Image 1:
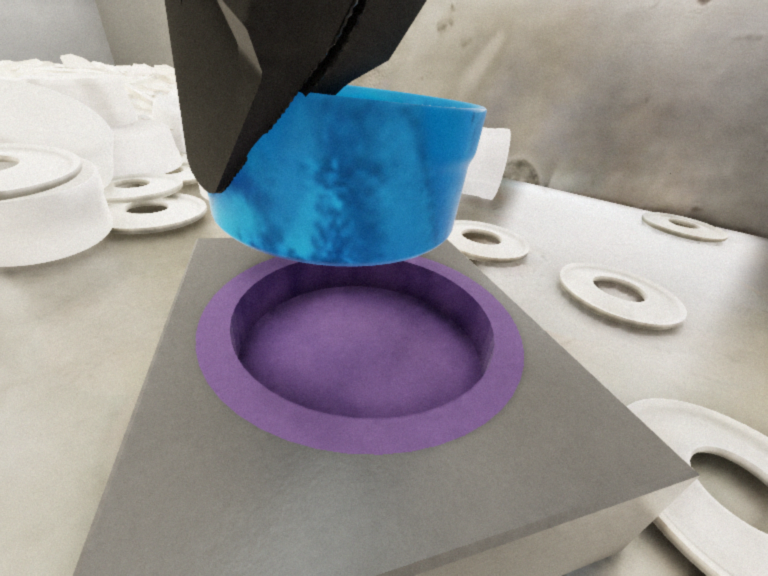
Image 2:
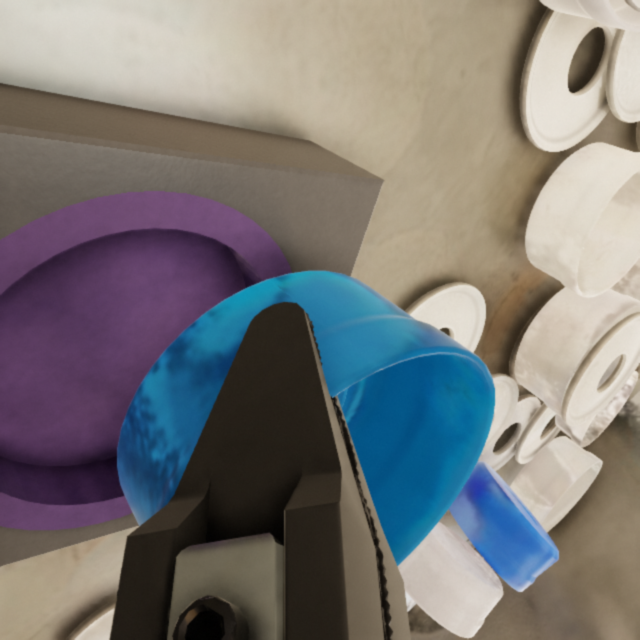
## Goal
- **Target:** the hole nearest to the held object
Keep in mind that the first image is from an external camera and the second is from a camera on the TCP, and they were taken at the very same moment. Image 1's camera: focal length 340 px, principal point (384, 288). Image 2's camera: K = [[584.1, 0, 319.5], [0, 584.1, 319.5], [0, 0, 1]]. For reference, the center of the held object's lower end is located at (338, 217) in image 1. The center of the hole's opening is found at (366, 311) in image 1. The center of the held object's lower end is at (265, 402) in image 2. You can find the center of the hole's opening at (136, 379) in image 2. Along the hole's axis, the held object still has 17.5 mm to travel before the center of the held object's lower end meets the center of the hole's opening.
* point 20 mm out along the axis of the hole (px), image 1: (373, 234)
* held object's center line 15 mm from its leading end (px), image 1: (340, 154)
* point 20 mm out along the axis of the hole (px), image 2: (182, 447)
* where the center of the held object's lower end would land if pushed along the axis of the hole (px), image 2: (220, 351)
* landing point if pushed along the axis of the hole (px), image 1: (336, 277)

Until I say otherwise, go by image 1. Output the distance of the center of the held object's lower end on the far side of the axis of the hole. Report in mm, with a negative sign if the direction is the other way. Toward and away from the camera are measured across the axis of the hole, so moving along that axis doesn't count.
+15.4

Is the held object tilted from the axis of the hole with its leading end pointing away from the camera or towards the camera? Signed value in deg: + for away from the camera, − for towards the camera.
0

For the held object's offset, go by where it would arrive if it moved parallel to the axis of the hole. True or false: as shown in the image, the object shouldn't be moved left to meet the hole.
True

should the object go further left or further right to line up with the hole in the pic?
further right

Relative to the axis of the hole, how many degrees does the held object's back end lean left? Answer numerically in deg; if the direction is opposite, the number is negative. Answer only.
-1

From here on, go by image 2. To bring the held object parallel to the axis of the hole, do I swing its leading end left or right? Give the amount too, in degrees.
0 degrees

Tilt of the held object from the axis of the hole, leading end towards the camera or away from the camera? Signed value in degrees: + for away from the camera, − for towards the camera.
0
